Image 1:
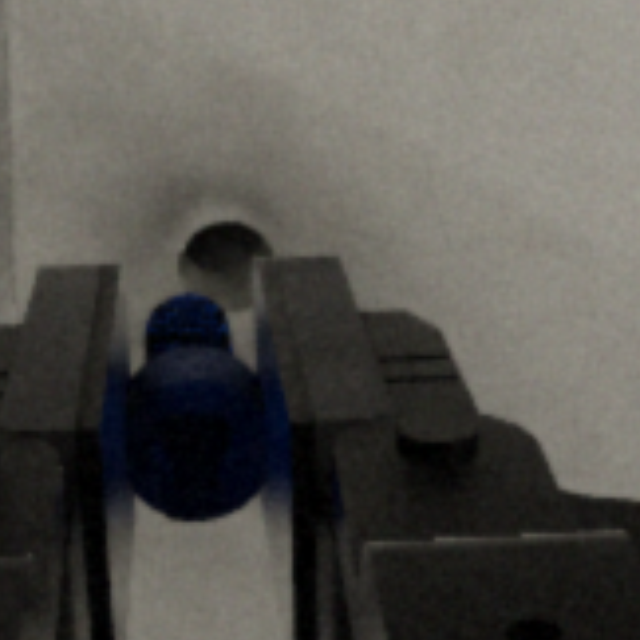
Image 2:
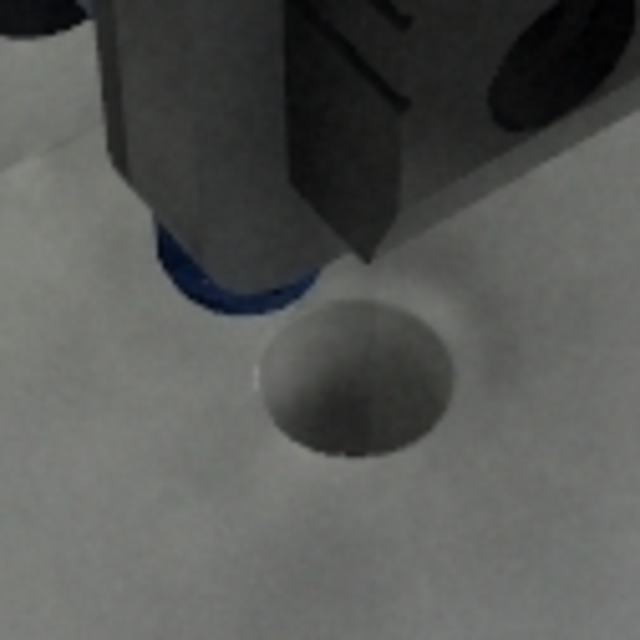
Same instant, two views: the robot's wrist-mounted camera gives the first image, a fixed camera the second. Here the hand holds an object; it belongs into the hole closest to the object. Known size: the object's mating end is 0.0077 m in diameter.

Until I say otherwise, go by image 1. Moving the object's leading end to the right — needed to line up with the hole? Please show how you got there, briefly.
Leading end at (187, 332), hole at (226, 269)
Gap along the axis ≈ 7.9 mm
Pushed straight in, it lands at (184, 304)
Its miss has a component of 46.2 px to the left
Scale that way ≈ 10.49 px/mm
Offset = 46.2 / 10.49 = 4.4 mm
So: Yes
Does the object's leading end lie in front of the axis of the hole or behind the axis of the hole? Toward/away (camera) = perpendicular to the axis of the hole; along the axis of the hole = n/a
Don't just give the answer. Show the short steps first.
Image 1: leading end at (187, 332), hole at (226, 269)
Image 2: leading end at (241, 249), hole at (354, 374)
Let g be the gap along the axis, d the offset away from image 1's camera, and s the offset to the right in image 1
s ≈ -4.4 mm
In image 1 it looks 5.1 mm out along the axis: 0.31 g + 0.95 d + 0.04 s = 5.1
In image 2 it looks 5.7 mm out along the axis: 0.58 g - 0.53 d - 0.61 s = 5.7
Solving: g = 7.9 mm, d = 3.0 mm
So: Behind
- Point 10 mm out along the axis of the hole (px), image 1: (232, 303)
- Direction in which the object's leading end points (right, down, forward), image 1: [-0.05, -0.37, 0.93]
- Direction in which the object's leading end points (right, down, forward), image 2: [0.10, 0.59, 0.80]
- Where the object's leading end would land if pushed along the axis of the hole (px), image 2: (246, 351)
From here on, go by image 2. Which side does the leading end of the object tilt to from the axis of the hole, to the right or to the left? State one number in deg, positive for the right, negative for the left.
1
